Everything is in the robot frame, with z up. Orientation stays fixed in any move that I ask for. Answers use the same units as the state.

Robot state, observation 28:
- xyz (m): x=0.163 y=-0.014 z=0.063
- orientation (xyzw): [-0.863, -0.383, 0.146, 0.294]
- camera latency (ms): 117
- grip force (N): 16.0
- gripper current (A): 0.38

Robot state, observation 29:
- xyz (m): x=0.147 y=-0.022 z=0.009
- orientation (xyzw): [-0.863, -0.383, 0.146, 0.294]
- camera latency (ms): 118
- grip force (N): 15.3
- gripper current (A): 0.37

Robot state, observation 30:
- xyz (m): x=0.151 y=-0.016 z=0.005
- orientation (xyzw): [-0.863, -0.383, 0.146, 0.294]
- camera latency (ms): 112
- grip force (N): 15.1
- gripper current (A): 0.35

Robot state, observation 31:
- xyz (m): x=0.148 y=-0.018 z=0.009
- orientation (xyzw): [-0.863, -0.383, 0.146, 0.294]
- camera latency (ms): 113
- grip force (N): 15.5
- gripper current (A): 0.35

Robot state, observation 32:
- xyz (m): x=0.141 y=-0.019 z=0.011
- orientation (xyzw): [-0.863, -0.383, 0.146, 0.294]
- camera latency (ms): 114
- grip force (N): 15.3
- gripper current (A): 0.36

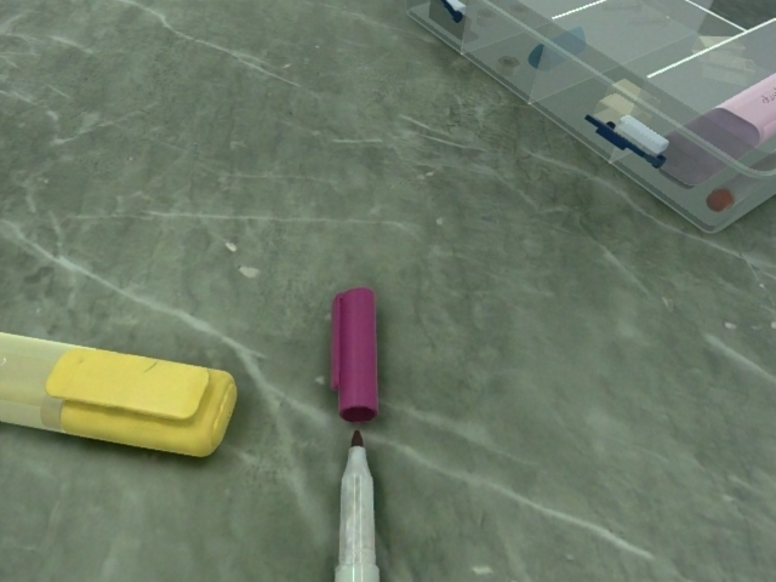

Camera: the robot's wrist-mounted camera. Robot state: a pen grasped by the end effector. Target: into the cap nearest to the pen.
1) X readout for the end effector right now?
0.141 m

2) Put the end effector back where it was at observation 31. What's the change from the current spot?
x=0.007 y=0.001 z=-0.002
